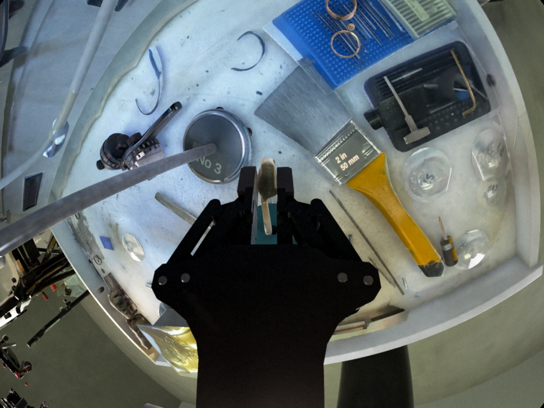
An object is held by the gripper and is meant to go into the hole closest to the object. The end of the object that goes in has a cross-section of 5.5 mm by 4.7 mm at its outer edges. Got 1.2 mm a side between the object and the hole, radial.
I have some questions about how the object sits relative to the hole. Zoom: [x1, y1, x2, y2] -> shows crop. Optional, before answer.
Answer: [220, 170, 320, 270]
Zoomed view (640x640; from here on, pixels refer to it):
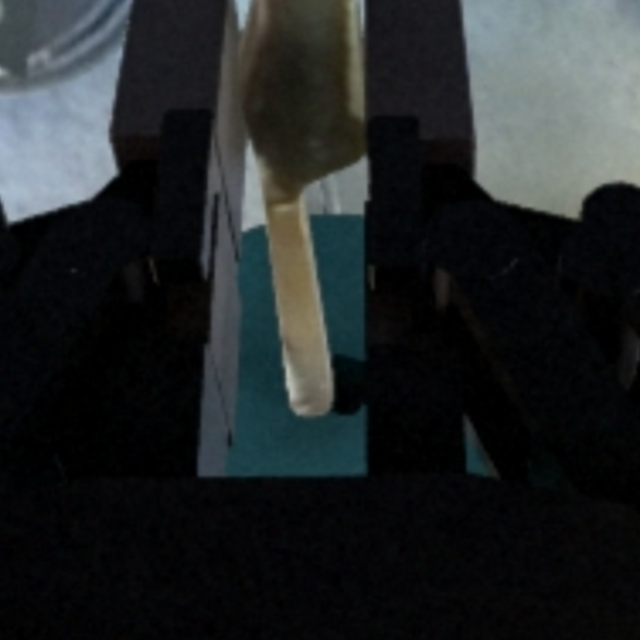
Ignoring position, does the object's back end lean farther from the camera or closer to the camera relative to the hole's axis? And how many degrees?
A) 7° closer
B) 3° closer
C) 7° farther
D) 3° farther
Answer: D
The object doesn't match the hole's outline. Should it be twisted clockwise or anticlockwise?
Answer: clockwise
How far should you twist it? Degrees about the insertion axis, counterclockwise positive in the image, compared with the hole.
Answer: -18
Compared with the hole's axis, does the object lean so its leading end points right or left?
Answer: Right
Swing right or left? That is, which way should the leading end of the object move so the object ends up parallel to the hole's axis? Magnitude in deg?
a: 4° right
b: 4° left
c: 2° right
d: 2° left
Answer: b
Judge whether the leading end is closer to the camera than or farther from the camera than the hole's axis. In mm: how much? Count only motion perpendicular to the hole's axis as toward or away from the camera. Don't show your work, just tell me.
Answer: Closer, 2.4 mm
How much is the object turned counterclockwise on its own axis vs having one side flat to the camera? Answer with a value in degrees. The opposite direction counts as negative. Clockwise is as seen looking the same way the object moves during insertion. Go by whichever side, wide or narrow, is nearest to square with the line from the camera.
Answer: -6
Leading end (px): (312, 399)
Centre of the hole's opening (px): (337, 383)
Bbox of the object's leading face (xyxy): [292, 379, 332, 420]
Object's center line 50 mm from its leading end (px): (269, 81)
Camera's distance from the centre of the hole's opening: 17.2 cm
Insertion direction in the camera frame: [0.00, 0.62, 0.78]
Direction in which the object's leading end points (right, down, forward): [0.07, 0.66, 0.75]
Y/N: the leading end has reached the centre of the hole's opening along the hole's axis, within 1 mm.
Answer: Yes
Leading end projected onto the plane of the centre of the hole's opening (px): (312, 401)
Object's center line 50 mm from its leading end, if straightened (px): (308, 98)
